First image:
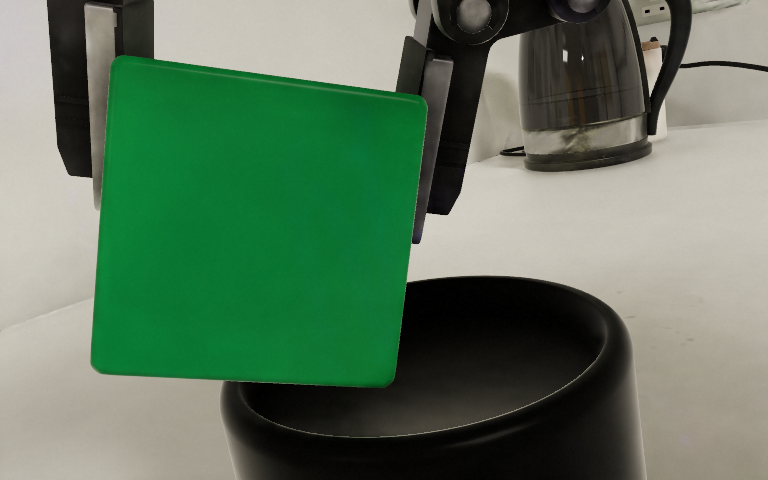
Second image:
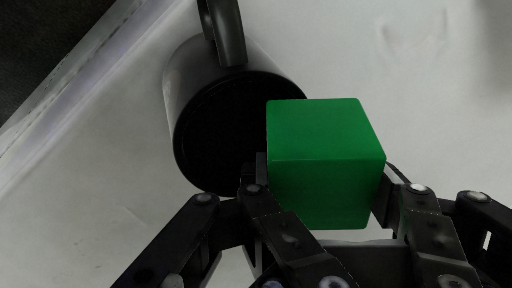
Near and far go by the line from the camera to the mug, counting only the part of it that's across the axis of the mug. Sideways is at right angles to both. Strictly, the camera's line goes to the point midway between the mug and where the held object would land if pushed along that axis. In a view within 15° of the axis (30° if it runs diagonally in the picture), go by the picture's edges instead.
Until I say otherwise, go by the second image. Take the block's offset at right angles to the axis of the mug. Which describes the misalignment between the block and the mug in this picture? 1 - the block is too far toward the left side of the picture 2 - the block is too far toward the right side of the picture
2

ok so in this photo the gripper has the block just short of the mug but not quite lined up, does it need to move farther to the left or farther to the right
farther to the left

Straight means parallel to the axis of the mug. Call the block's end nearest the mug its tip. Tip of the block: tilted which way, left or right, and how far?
17° to the right

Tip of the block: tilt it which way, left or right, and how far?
17° to the left
